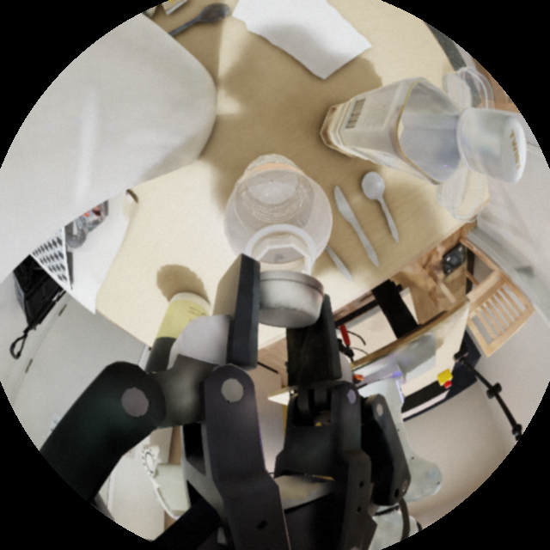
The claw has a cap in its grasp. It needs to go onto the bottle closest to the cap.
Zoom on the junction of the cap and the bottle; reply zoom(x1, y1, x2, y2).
zoom(200, 200, 360, 360)
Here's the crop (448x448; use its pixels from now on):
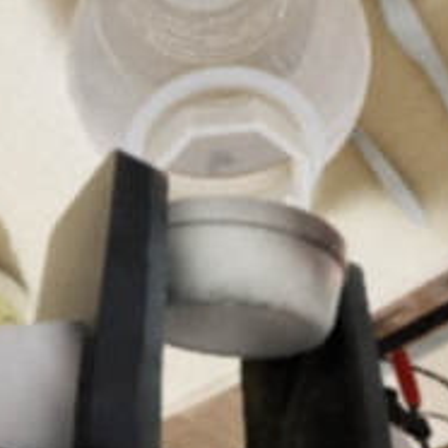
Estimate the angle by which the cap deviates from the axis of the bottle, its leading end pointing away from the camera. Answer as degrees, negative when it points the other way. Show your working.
If it were straight, the cap would be seen about 42° from end-on
It's seen about 64° from end-on
Its back end leans 64 - 42 = 22° away from the camera, so its leading end points towards the camera
Answer: -22
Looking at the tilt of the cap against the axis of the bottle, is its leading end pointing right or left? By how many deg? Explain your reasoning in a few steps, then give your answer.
Leading end at (235, 252)
10 mm back along its center line: (227, 322)
If it were straight, that would be at (241, 306)
The difference has a component of 15.6 px left
At about 8.06 px/mm, that's 15.6 / 8.06 = 1.9 mm
Its back end leans asin(1.9 / 10) = 11° that way, so its leading end points right
Answer: 11° right
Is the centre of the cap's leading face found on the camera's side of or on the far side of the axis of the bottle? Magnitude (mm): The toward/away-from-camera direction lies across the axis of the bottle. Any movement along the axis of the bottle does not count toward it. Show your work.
Leading end at (235, 252), bottle at (230, 195)
Gap along the axis ≈ 7.8 mm
Pushed straight on, it lands at (231, 216)
Its miss has a component of 20.8 px away from the camera
Scale that way ≈ 5.58 px/mm
Offset = 20.8 / 5.58 = 3.7 mm
Answer: 3.7 mm to the far side
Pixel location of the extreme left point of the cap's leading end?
(127, 244)
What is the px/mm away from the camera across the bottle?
5.7
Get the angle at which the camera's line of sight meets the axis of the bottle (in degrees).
36
